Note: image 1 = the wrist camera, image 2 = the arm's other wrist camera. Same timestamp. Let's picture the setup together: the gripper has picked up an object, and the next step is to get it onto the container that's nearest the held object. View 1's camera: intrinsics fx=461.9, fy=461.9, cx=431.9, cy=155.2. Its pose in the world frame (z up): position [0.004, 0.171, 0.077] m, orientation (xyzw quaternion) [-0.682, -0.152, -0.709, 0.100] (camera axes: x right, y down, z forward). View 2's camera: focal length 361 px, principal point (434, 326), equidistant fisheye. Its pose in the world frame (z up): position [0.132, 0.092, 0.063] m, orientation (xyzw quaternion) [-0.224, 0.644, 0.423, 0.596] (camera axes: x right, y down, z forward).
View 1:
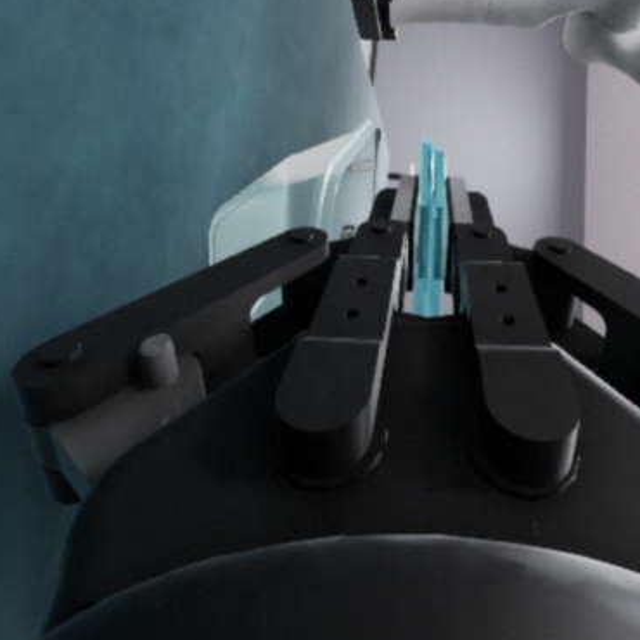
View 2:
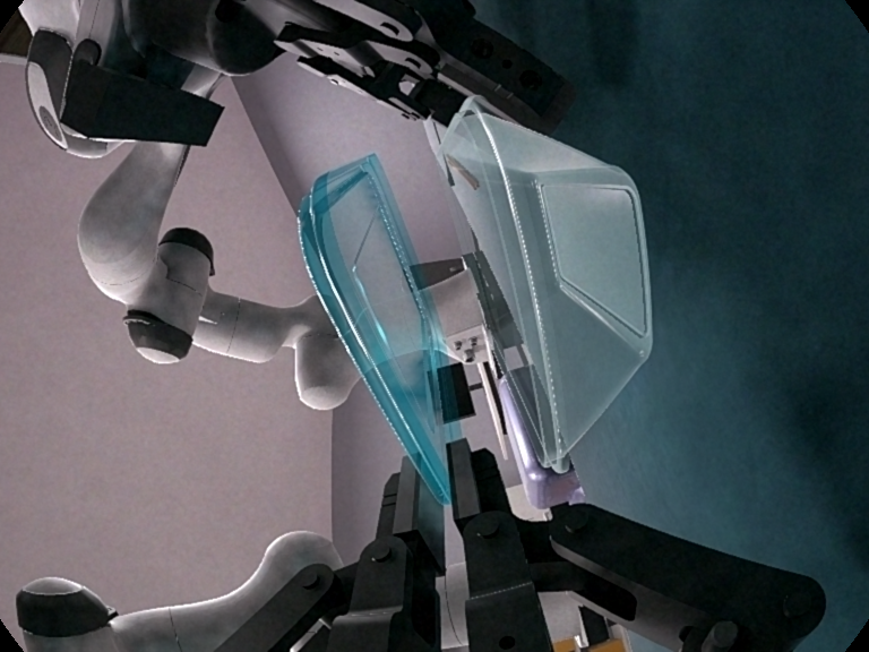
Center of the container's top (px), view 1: (356, 254)
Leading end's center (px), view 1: (415, 256)
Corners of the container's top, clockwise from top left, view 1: (378, 120), (369, 287), (320, 477), (330, 184)
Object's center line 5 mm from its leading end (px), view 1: (425, 257)
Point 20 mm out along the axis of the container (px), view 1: (398, 257)
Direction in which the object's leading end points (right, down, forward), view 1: [-1.00, -0.04, -0.03]
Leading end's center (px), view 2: (416, 299)
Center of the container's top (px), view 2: (479, 271)
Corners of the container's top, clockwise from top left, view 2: (462, 95), (551, 491), (483, 327), (434, 155)
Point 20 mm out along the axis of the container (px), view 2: (432, 285)
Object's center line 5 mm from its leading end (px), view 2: (404, 303)
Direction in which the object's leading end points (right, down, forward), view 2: [0.95, -0.31, -0.10]
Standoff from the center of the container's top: 28.0 mm
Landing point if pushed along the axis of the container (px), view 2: (483, 280)
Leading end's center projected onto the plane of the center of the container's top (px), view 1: (355, 252)

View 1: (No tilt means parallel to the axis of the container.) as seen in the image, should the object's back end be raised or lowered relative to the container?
it should be lowered.

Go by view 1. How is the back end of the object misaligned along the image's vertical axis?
Tilted up

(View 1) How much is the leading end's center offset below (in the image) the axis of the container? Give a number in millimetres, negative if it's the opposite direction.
-0.7

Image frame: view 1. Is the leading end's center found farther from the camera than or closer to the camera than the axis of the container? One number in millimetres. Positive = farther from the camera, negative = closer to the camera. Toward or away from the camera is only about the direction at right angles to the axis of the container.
-5.1

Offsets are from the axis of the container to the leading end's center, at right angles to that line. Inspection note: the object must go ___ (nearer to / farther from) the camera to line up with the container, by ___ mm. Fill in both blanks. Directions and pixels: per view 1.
Farther from, 5.1 mm

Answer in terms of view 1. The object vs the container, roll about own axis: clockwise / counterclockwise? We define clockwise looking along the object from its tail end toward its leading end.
Clockwise

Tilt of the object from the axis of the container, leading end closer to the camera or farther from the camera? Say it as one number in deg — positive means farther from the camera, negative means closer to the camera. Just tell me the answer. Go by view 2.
-1.5

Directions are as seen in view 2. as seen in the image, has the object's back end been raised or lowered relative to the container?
it's been lowered.

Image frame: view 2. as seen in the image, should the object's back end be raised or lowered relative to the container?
it should be raised.
